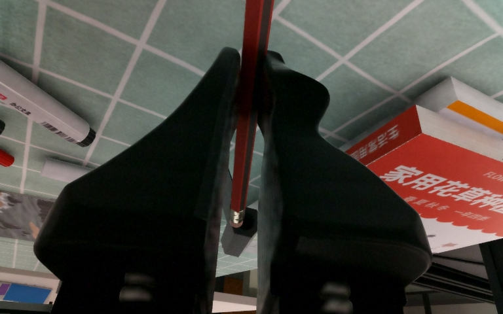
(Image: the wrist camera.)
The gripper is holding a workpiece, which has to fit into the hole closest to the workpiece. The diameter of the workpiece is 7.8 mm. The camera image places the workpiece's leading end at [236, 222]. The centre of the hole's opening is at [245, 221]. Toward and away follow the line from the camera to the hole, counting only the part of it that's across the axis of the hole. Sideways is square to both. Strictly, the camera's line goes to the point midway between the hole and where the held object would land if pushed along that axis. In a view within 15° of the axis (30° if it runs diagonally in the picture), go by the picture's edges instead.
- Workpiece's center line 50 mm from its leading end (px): [242, 164]
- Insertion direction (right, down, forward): [-0.17, 0.47, 0.86]
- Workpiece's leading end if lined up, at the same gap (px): [247, 217]
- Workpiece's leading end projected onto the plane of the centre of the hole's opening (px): [234, 225]
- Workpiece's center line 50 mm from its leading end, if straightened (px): [253, 184]
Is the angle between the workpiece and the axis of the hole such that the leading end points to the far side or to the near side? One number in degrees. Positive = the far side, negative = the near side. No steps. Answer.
-7
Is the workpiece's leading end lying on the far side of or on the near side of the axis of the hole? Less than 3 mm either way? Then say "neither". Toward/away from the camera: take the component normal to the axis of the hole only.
Near side
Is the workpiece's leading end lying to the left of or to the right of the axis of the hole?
Left
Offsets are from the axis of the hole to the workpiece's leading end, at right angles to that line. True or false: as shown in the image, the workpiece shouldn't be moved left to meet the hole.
True
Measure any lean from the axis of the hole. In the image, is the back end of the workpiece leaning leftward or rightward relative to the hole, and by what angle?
Leftward, 9°
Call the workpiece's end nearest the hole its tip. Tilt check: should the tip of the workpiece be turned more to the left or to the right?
left
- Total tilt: 11°
